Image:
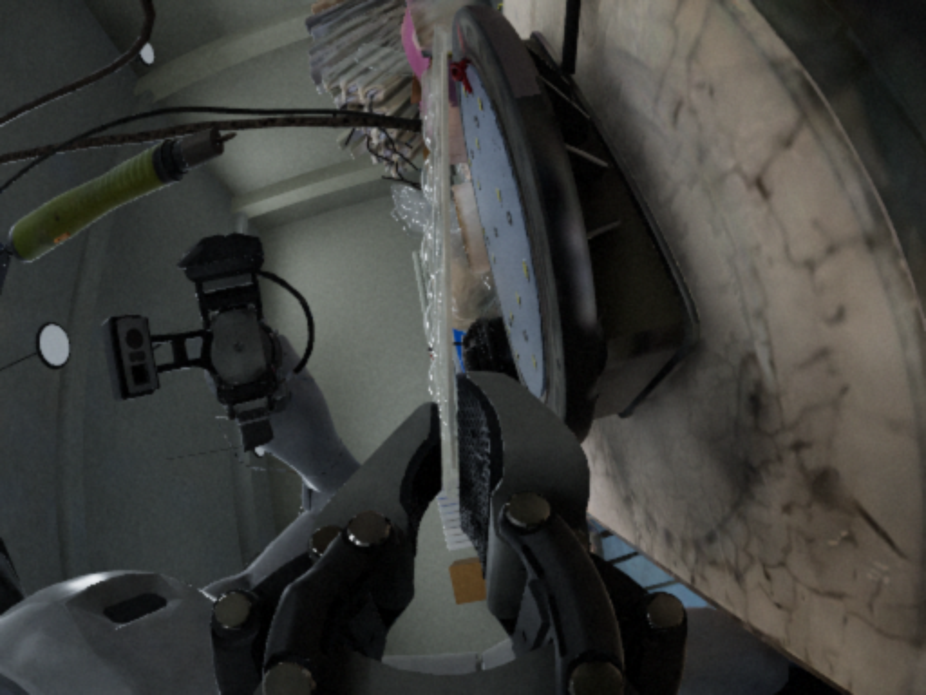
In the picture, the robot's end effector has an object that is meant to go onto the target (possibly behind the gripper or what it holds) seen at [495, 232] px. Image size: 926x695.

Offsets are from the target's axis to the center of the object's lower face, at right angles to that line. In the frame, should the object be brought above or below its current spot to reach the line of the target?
Above
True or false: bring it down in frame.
False
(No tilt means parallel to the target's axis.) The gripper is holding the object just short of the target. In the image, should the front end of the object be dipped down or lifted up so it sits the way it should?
up
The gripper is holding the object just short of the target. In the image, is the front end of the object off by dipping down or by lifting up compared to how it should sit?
down
